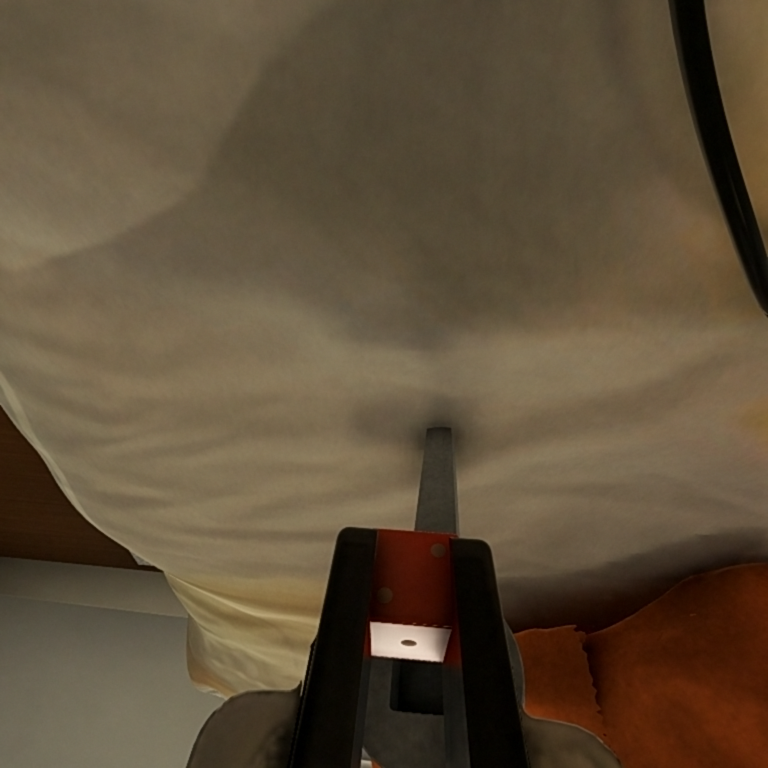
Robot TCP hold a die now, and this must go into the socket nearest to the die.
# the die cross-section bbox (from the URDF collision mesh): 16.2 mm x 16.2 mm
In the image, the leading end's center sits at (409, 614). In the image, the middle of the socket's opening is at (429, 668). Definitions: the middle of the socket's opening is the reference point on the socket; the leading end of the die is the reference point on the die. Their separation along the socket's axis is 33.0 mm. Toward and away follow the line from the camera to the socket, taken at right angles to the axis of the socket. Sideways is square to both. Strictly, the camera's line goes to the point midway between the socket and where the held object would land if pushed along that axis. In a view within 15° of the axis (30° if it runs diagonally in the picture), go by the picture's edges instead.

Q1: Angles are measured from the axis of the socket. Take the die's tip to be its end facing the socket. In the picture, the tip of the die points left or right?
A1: left
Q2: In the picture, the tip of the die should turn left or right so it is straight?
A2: right
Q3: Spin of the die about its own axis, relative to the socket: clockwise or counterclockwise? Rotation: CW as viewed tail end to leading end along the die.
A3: counterclockwise
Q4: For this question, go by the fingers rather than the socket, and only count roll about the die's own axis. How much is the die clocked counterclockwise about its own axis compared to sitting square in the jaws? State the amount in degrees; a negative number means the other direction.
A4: 0
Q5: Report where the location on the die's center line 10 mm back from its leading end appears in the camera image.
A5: (411, 589)
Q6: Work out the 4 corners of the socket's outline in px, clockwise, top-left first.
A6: (395, 626), (468, 629), (469, 717), (388, 710)
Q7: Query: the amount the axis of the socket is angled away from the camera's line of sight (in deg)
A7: 17
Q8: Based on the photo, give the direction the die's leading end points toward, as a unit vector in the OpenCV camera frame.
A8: [0.01, 0.75, 0.66]
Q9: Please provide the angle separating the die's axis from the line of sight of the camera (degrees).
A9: 23
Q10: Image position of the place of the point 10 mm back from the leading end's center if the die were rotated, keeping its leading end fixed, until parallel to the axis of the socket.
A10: (400, 592)
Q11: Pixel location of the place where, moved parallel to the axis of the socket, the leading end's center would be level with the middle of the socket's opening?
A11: (432, 667)
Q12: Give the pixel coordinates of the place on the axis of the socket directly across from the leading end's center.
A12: (406, 615)
